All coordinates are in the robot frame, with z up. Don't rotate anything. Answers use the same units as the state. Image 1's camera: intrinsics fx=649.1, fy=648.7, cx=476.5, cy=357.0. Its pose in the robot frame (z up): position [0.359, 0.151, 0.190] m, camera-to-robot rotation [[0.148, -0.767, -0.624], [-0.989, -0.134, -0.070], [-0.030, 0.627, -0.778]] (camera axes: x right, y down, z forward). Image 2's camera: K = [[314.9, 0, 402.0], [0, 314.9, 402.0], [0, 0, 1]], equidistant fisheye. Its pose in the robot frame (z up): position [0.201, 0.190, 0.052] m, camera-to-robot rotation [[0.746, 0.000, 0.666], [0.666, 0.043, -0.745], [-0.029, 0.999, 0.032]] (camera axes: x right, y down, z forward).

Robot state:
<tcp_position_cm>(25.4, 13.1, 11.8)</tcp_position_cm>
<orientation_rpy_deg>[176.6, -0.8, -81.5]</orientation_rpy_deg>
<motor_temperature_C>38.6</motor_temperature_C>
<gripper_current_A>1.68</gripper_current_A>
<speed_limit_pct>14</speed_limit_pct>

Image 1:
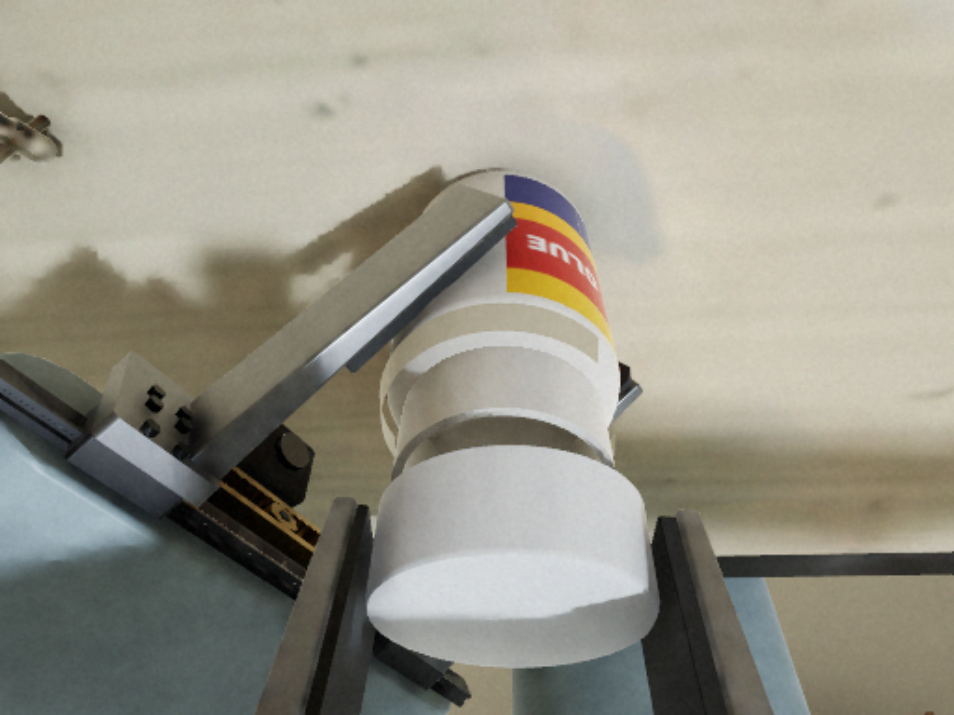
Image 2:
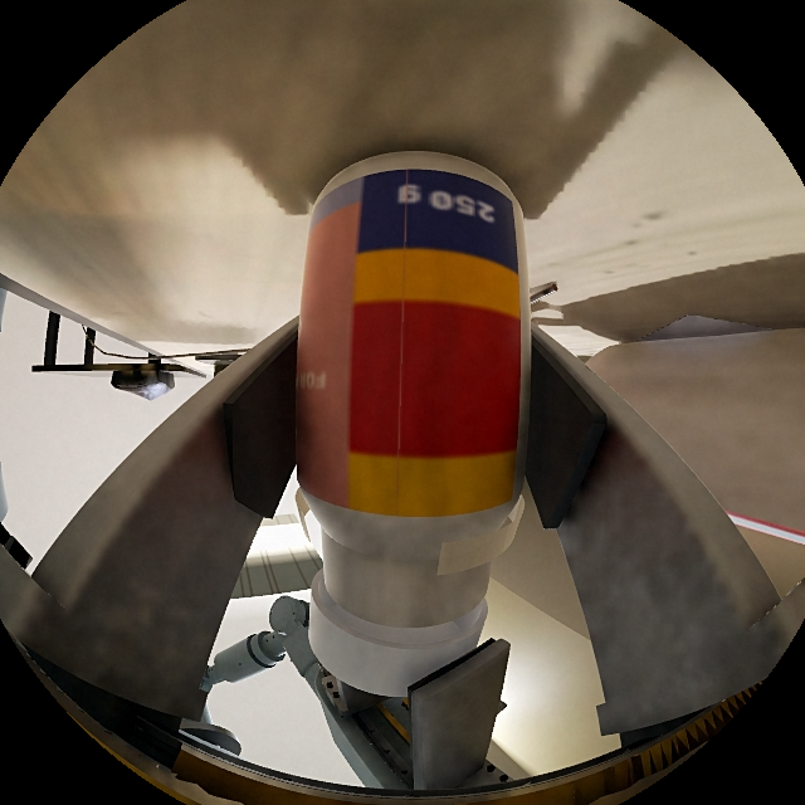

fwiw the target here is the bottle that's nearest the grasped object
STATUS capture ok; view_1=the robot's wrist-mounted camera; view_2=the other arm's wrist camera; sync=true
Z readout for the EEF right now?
11.8 cm
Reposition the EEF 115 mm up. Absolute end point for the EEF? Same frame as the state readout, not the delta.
(25.4, 13.1, 23.3)
